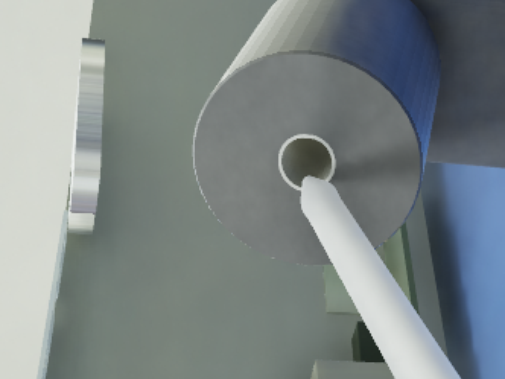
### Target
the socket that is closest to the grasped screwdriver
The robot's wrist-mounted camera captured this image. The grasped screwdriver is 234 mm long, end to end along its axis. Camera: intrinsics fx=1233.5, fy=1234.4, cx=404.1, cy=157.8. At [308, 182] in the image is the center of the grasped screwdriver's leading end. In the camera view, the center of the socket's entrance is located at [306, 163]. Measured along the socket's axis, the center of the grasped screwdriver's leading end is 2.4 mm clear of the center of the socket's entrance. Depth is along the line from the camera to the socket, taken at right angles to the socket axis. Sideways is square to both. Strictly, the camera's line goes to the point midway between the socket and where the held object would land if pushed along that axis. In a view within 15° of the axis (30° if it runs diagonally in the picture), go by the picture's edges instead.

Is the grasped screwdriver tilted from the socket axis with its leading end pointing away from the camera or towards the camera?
away

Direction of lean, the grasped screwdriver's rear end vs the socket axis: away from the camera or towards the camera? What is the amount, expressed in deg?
14 deg towards

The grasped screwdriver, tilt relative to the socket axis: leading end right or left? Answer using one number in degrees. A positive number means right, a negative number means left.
-13

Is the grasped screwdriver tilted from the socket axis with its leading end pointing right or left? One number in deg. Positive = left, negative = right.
13

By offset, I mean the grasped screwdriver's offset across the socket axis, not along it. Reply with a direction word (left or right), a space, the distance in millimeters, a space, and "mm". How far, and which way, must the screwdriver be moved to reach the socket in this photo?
left 1.4 mm

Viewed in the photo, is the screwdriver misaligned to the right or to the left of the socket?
Right

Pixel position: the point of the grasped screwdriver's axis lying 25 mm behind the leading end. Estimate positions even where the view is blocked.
[335, 232]

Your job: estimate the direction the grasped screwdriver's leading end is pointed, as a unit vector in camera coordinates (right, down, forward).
[-0.22, -0.25, 0.94]

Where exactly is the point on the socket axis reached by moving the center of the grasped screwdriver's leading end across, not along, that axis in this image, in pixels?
[304, 169]

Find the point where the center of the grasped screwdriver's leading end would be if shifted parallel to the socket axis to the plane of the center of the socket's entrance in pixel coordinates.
[311, 176]
